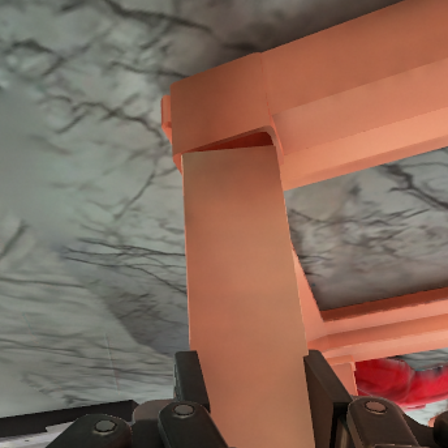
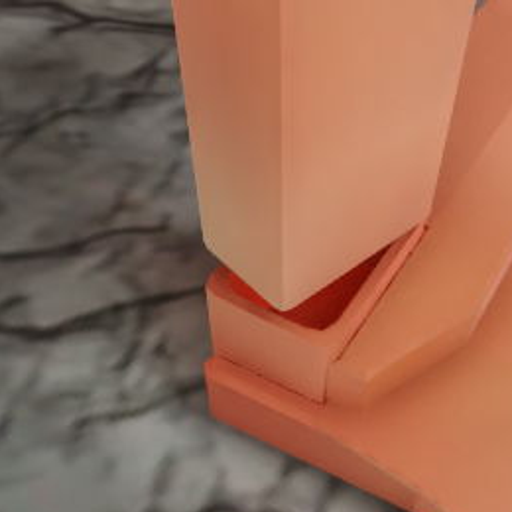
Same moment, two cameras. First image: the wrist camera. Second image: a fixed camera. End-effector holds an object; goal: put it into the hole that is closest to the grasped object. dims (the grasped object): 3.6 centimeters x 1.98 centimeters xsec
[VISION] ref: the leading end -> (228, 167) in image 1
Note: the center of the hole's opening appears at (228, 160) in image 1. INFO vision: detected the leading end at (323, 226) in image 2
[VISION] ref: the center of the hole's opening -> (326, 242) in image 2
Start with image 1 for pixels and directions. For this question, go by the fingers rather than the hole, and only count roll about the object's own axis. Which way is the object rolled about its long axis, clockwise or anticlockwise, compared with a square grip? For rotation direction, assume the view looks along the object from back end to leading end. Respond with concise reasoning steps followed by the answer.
Across its leading end, its midline runs from (182, 171) to (275, 163)
Square in the fingers, that would run from (182, 167) to (274, 167)
So it's rolled about 7° anticlockwise
So: anticlockwise

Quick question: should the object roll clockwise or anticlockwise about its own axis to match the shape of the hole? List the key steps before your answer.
Across its leading end, its midline runs from (182, 171) to (275, 163)
Matched to the hole, that would run from (185, 180) to (273, 153)
So it's rolled about 18° clockwise
So: anticlockwise

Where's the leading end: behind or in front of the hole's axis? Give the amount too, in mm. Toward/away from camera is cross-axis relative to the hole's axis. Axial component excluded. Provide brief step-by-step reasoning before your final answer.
Image 1: leading end at (228, 167), hole at (228, 160)
Image 2: leading end at (323, 226), hole at (326, 242)
Let g be the gap along the axis, d the offset away from image 1's camera, and s the offset to the right in image 1
s ≈ -0.4 mm
In image 1 it looks 2.6 mm out along the axis: 0.75 g + 0.66 d = 2.6
In image 2 it looks 2.7 mm out along the axis: 0.65 g - 0.48 d + 0.59 s = 2.7
Solving: g = 4.0 mm, d = -0.6 mm
So: 0.6 mm in front

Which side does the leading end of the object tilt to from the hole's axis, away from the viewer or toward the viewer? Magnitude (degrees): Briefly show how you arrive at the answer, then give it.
Leading end at (228, 167)
50 mm back along its center line: (239, 277)
If it were straight, that would be at (239, 278)
The difference has a component of 1.1 px toward the viewer
At about 1.41 px/mm, that's 1.1 / 1.41 = 0.8 mm
Its back end leans asin(0.8 / 50) = 1° that way, so its leading end points away from the viewer
So: 1° away
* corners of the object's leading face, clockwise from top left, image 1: (180, 153), (277, 144), (273, 180), (184, 187)
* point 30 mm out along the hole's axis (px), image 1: (235, 222)
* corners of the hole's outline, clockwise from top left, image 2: (327, 159), (421, 205), (325, 339), (215, 285)
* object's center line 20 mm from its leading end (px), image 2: (328, 139)
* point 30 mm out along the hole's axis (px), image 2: (337, 111)
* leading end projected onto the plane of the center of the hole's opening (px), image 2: (322, 241)
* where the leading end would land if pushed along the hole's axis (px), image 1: (227, 159)

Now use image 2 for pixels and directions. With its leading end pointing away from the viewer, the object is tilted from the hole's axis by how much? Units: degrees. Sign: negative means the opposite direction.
-1

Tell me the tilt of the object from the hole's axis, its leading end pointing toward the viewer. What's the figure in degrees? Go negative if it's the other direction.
1
